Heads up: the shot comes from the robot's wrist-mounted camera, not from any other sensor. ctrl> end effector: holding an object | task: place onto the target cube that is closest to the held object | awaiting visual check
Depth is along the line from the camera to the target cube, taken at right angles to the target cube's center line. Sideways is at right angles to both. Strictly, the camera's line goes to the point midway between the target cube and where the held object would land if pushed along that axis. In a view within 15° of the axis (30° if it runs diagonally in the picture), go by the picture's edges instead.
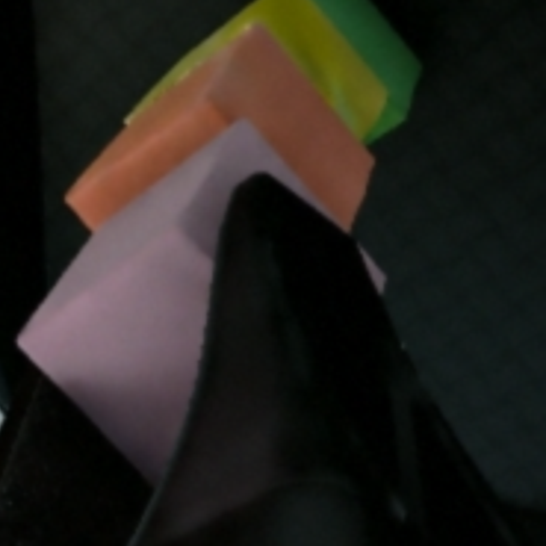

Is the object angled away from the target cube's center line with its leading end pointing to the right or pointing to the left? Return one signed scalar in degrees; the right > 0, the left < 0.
-1
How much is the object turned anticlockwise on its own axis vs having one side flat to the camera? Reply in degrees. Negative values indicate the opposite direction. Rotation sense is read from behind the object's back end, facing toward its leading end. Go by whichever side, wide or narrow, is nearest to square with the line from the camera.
-25
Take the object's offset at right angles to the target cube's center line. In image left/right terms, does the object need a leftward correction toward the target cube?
Yes
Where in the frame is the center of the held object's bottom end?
(238,250)
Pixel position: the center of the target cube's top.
(197,227)
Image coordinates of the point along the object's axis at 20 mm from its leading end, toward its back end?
(203,319)
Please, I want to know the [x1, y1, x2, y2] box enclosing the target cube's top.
[59, 90, 345, 349]
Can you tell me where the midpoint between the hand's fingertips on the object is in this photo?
(196,270)
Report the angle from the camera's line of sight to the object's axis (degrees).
34
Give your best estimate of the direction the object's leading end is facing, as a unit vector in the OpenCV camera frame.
[0.30, -0.42, 0.86]
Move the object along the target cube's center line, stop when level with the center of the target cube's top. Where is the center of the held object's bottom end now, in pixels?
(242,242)
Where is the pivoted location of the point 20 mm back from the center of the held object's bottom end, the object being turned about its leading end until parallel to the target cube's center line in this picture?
(201,318)
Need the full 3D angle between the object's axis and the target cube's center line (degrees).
1
